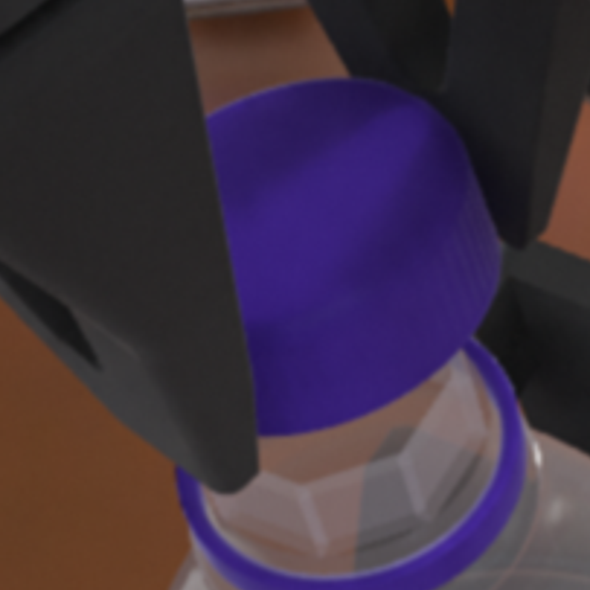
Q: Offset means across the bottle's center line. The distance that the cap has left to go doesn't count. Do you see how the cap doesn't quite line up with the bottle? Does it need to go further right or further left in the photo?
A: It needs to go further left.
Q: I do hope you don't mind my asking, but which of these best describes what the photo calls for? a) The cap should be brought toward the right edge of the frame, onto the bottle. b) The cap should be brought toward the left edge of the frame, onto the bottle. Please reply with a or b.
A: b
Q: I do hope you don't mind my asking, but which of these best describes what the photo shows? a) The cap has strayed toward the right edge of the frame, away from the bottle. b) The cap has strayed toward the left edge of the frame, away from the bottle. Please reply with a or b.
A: a
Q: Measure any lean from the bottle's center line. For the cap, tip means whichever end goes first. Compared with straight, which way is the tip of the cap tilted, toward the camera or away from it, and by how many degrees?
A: Toward the camera, 11°
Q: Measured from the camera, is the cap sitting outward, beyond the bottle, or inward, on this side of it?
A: Outward
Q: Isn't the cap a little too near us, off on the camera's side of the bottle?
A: No
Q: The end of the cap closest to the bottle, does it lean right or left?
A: It leans right.
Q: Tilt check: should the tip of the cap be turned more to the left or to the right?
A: left
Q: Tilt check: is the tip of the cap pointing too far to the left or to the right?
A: right
